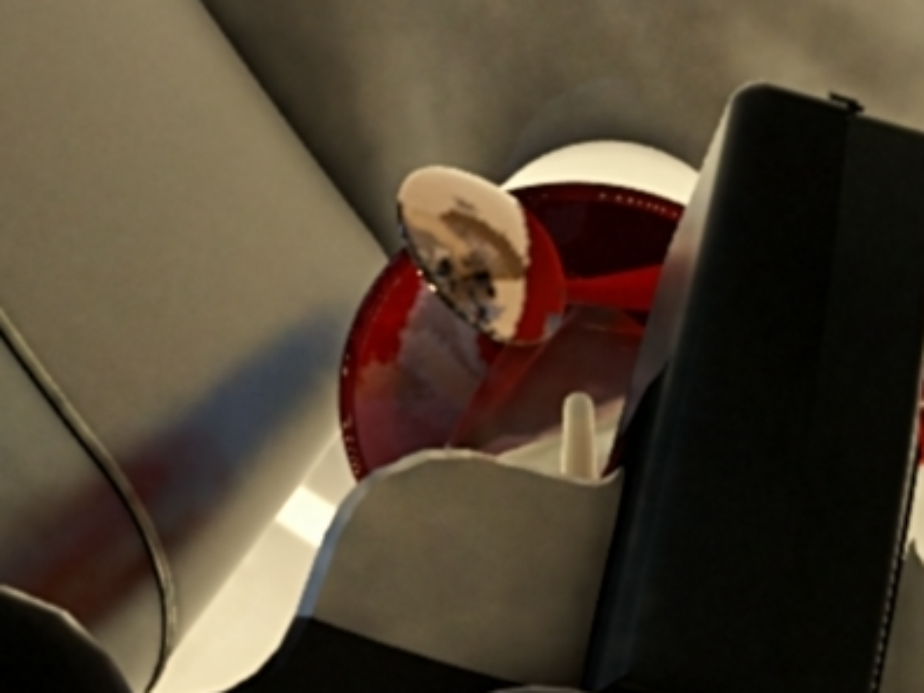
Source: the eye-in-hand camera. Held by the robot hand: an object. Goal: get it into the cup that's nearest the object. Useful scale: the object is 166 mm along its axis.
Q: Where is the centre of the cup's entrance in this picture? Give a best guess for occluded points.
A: (581, 423)
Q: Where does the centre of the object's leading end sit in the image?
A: (578, 404)
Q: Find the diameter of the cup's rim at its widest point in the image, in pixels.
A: 463 px
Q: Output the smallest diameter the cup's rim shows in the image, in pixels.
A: 415 px
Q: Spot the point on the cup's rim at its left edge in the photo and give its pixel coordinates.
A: (354, 369)
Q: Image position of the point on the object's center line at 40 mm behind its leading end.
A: (579, 462)
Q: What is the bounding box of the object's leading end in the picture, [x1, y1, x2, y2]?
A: [565, 391, 592, 417]
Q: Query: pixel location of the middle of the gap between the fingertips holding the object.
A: (806, 204)
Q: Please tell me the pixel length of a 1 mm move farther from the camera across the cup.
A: 5.0
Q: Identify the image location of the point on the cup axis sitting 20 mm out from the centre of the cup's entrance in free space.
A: (572, 466)
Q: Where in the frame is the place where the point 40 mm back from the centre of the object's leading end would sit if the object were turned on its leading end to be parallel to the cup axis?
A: (557, 500)
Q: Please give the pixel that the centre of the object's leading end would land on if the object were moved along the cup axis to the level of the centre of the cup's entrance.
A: (581, 391)
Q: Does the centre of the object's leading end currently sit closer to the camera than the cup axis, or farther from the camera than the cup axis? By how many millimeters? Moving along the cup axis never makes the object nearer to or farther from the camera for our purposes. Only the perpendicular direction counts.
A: closer, 6.3 mm
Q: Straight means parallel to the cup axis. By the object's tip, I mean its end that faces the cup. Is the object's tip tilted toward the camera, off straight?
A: No.
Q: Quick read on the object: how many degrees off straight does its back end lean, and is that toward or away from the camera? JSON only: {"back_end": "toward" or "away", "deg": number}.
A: {"back_end": "toward", "deg": 9}
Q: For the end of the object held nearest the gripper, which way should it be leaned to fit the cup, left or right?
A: left
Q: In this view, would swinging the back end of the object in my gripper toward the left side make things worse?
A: No
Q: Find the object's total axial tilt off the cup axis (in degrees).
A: 10°
